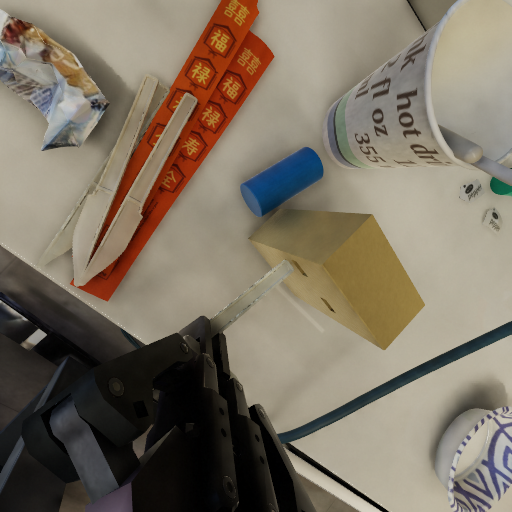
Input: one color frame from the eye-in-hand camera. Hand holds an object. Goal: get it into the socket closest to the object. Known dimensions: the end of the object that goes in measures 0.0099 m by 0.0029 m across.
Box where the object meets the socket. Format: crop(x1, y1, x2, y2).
crop(240, 220, 340, 320)
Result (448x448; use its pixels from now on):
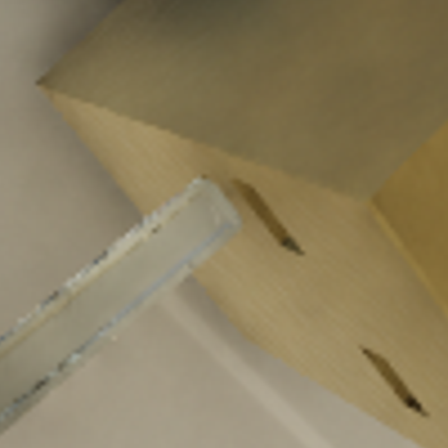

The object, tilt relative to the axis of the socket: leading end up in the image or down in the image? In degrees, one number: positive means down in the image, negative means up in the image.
+5

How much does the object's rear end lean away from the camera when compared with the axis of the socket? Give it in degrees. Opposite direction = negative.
+10

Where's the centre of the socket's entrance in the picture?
(266, 216)

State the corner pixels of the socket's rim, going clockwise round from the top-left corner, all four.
(225, 174), (251, 185), (307, 257), (280, 245)

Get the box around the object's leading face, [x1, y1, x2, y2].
[202, 171, 248, 224]

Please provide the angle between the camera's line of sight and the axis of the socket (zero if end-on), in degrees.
77

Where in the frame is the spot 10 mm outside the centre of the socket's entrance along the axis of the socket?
(216, 265)

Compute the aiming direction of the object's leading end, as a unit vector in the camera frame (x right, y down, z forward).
[0.77, -0.64, -0.02]

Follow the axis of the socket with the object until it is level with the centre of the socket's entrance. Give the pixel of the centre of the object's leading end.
(235, 188)
